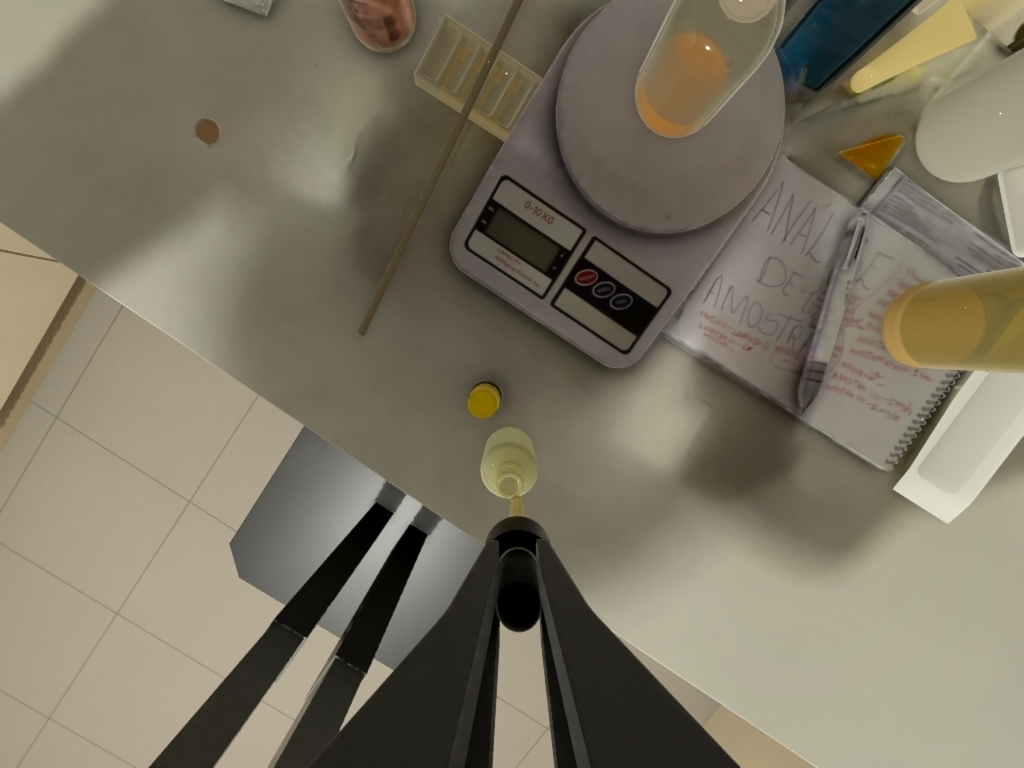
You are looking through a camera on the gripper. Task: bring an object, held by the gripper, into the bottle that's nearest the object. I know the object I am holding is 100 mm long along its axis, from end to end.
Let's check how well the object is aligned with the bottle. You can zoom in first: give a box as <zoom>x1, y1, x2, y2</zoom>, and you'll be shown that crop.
<zoom>460, 430, 560, 530</zoom>
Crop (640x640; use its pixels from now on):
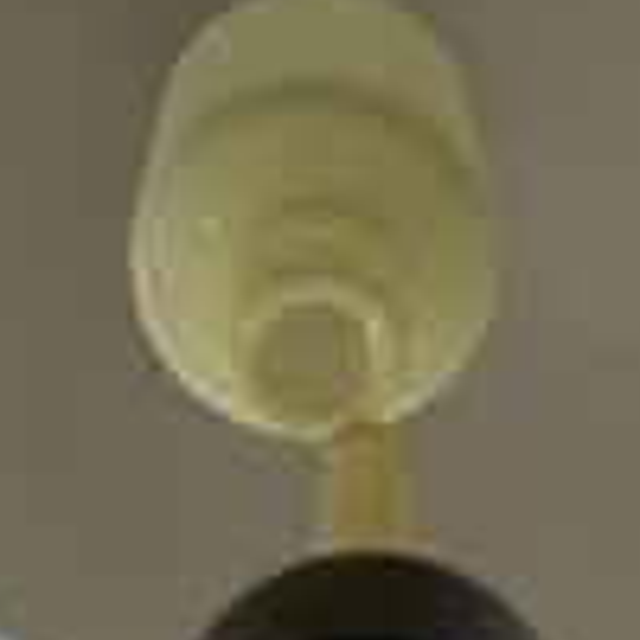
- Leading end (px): x=362, y=443
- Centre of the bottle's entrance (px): x=317, y=357
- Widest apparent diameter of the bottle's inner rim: 118 px
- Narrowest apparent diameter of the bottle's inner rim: 112 px
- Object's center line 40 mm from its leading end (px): x=366, y=620
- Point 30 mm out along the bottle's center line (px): x=317, y=502
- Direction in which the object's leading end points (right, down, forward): [0.01, 0.05, 1.00]
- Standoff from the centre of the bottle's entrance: 28.5 mm
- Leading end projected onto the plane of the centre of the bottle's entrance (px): x=356, y=313

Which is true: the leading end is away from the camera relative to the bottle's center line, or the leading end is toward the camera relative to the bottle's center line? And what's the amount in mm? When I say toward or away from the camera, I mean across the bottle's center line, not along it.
Toward, 4.2 mm

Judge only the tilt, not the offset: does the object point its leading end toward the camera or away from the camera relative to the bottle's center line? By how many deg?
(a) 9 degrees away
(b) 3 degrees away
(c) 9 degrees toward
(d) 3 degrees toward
a

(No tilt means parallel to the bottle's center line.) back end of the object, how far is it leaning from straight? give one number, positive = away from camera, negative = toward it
-9°

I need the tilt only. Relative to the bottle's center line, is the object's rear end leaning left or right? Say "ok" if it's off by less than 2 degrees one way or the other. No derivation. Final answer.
ok
